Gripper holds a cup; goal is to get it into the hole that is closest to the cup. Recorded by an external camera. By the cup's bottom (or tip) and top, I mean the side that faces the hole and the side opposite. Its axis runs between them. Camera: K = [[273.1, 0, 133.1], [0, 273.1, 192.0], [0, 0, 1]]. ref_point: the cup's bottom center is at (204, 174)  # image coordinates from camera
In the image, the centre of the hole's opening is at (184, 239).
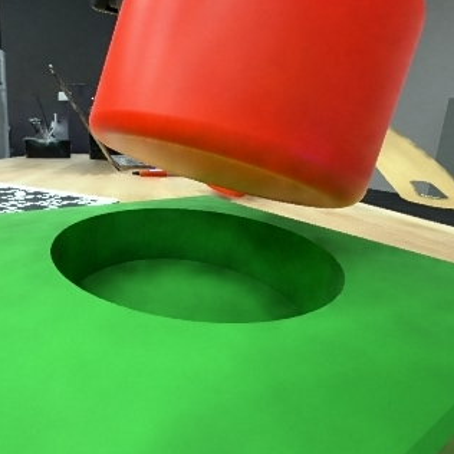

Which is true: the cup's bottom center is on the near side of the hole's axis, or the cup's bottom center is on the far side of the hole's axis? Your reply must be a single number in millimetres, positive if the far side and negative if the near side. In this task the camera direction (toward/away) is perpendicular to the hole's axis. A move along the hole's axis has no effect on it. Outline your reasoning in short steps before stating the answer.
Bottom at (204, 174), hole at (184, 239)
Gap along the axis ≈ 16.8 mm
Pushed straight in, it lands at (200, 237)
Its miss has a component of 2.6 px to the far side
Scale that way ≈ 1.31 px/mm
Offset = 2.6 / 1.31 = 2.0 mm
Answer: +2.0
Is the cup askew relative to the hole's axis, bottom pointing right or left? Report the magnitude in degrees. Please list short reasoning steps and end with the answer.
Bottom at (204, 174)
30 mm back along its center line: (242, 58)
If it were straight, that would be at (213, 43)
The difference has a component of 33.1 px right
At about 4.41 px/mm, that's 33.1 / 4.41 = 7.5 mm
Its top leans asin(7.5 / 30) = 14° that way, so its bottom points left
Answer: left, 14°
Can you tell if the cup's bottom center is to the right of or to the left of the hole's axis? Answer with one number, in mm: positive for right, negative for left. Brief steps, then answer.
Bottom at (204, 174), hole at (184, 239)
Gap along the axis ≈ 16.8 mm
Pushed straight in, it lands at (200, 237)
Its miss has a component of 15.9 px right
Scale that way ≈ 3.96 px/mm
Offset = 15.9 / 3.96 = 4.0 mm
Answer: +4.0
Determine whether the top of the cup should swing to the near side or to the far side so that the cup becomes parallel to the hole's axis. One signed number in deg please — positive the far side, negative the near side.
-13
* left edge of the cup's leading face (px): (96, 141)
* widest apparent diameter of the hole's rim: 295 px
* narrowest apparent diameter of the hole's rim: 110 px
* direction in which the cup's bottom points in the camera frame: [-0.31, 0.95, 0.02]
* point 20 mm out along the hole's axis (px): (188, 161)
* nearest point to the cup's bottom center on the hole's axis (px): (187, 174)
